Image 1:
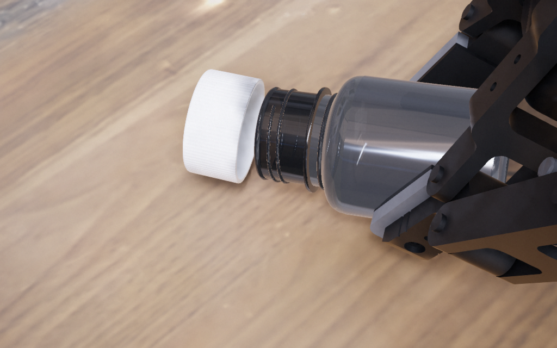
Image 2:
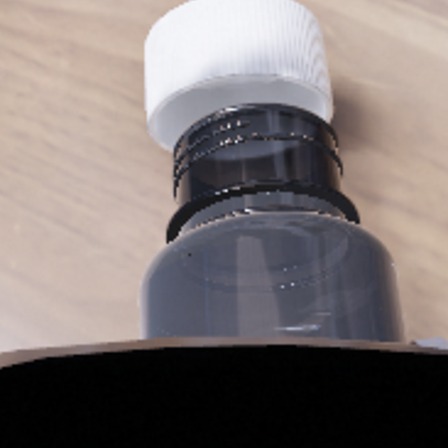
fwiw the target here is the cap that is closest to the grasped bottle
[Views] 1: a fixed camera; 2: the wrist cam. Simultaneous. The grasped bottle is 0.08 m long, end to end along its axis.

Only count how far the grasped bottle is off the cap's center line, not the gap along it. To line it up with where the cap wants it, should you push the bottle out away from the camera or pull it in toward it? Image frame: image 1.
Pull in
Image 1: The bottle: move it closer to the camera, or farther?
Closer
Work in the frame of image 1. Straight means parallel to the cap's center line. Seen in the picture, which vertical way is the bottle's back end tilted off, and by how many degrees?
Up, 4°
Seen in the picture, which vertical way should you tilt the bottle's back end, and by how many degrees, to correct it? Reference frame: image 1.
Down, 4°
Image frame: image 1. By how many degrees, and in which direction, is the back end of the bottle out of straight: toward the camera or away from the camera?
7°, toward the camera
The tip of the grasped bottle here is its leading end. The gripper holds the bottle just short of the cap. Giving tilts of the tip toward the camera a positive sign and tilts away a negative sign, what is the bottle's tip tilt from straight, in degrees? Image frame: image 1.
-7°
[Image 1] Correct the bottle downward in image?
Yes
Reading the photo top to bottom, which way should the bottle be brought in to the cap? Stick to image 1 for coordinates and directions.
Toward the bottom
